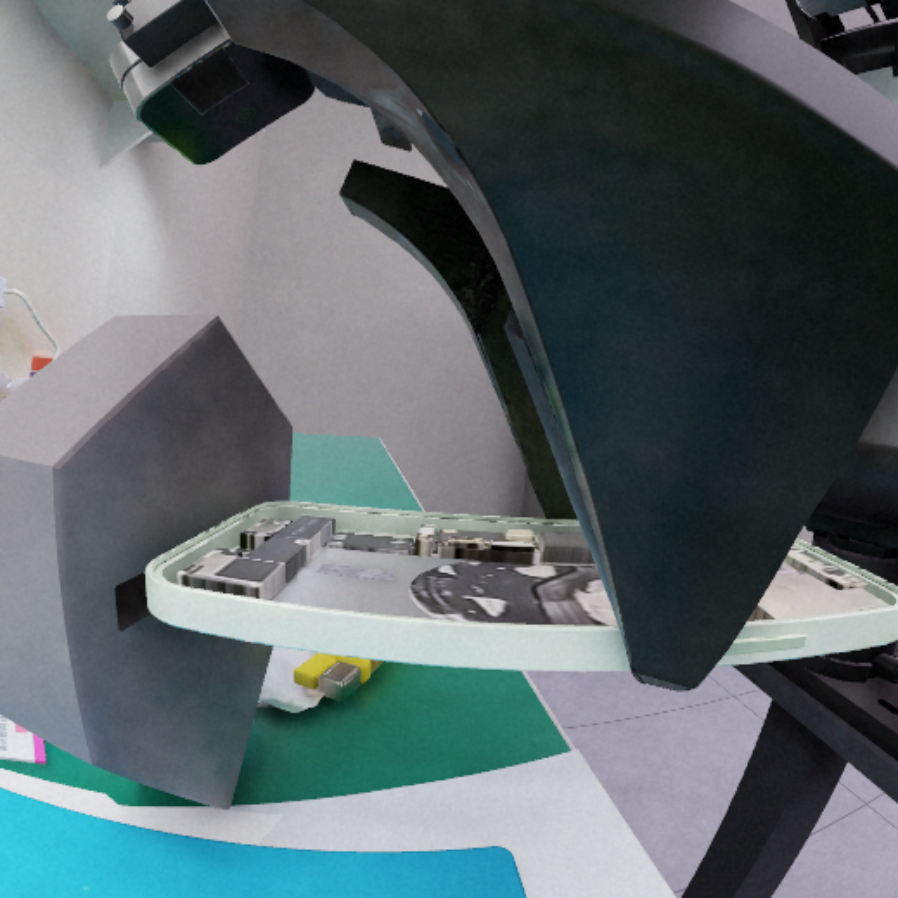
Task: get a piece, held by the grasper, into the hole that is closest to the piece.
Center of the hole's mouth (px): (212, 558)
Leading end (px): (210, 543)
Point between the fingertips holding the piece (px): (574, 576)
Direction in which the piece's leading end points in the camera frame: [-0.99, -0.06, 0.12]
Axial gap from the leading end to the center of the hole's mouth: 3.9 mm
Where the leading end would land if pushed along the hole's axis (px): (196, 540)
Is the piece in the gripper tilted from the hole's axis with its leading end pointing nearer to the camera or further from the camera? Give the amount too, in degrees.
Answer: Nearer, 3.6°
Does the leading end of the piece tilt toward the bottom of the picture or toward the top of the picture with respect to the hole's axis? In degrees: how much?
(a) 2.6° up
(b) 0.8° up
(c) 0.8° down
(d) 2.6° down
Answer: d
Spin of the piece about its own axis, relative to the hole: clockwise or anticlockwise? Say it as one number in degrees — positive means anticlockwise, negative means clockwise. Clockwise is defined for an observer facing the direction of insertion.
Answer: -0.3
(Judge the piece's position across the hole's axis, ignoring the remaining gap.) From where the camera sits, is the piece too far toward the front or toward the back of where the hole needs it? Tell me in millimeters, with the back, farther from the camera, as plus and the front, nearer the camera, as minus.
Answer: -9.0 mm
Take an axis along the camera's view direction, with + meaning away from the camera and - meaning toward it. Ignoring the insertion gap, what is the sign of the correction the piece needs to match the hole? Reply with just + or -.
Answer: +
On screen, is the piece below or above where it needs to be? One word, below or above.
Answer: above
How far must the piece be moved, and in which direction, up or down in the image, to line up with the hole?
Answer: 3.4 mm down
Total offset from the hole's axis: 9.6 mm
